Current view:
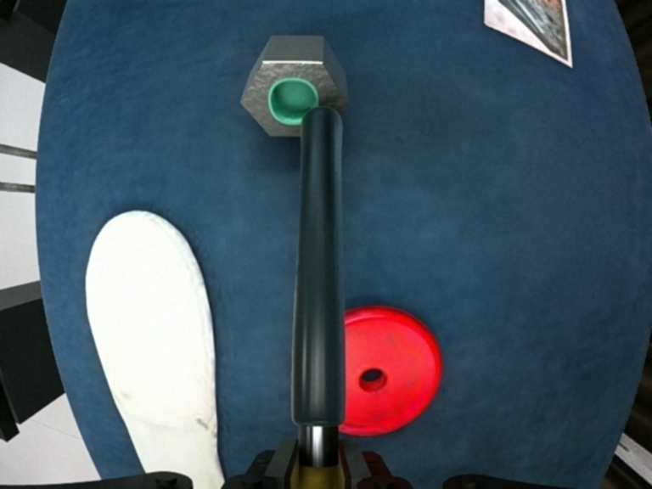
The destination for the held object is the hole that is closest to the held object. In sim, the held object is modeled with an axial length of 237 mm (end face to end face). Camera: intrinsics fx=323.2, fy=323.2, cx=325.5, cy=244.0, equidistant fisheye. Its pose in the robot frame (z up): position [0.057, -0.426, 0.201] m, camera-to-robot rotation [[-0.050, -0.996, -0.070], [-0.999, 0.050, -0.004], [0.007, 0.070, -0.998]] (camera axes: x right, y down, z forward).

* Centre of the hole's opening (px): [293, 102]
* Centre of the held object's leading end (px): [321, 122]
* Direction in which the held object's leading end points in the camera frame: [0.00, -0.89, 0.46]
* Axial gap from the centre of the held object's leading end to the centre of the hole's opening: 4 mm
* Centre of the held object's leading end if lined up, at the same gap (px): [292, 107]
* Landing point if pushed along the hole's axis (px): [321, 117]

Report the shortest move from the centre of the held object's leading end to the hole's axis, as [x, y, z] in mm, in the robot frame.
[5.9, 13.4, 7.7]

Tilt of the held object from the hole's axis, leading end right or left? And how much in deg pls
0°

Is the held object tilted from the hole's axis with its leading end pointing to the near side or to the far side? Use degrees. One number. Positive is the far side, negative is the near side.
-2

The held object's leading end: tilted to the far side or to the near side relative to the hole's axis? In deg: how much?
Near side, 2°

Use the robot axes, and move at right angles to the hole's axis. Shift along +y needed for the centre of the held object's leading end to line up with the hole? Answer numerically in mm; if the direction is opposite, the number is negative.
13

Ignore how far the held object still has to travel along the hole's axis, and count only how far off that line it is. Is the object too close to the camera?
No.

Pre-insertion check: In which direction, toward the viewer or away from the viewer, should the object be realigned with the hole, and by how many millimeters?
Toward the viewer, 8 mm

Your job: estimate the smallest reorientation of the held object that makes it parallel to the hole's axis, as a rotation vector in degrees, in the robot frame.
[0, 2, 0]
